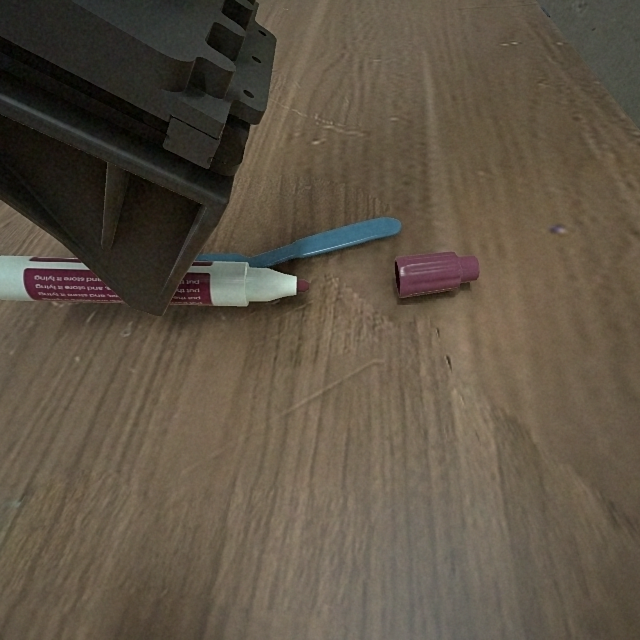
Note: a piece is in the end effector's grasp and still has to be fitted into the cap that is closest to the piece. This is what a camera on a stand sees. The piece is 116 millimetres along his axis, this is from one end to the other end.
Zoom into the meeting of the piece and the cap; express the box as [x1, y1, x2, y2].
[240, 150, 490, 400]
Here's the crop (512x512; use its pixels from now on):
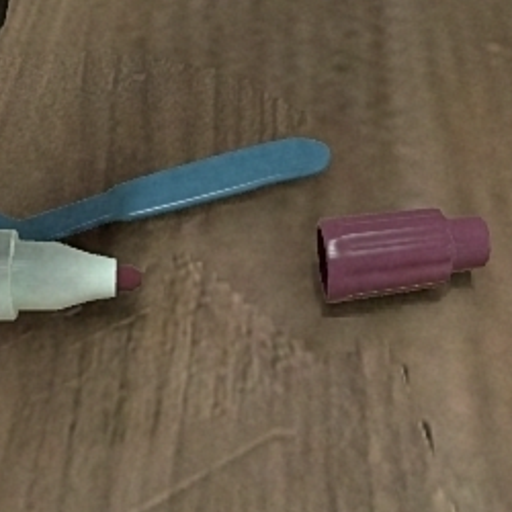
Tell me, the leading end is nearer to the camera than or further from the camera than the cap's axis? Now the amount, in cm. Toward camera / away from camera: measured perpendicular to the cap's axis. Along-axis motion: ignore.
Hard to tell from this view: somewhere between 1.00 cm nearer and 0.60 cm further. A closer look or another angle would help.
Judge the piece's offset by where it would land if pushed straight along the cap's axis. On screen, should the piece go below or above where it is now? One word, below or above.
below
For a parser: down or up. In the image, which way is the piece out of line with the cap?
up
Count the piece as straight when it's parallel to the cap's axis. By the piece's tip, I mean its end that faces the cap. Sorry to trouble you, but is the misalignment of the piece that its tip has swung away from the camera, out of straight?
Yes
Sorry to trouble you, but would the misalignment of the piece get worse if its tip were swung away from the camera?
Yes
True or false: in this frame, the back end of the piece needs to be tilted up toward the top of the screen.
False
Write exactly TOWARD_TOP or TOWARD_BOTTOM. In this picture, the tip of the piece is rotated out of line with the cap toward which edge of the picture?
TOWARD_BOTTOM
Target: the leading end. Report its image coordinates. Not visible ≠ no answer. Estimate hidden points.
(141, 278)
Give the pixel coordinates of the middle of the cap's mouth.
(322, 261)
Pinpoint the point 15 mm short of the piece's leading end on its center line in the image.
(63, 276)
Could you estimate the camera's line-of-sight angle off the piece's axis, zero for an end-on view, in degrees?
88 deg
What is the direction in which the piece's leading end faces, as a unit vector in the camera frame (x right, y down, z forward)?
[1.00, 0.02, 0.07]
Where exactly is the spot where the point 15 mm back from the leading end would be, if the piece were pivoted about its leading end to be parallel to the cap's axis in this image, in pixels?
(65, 288)
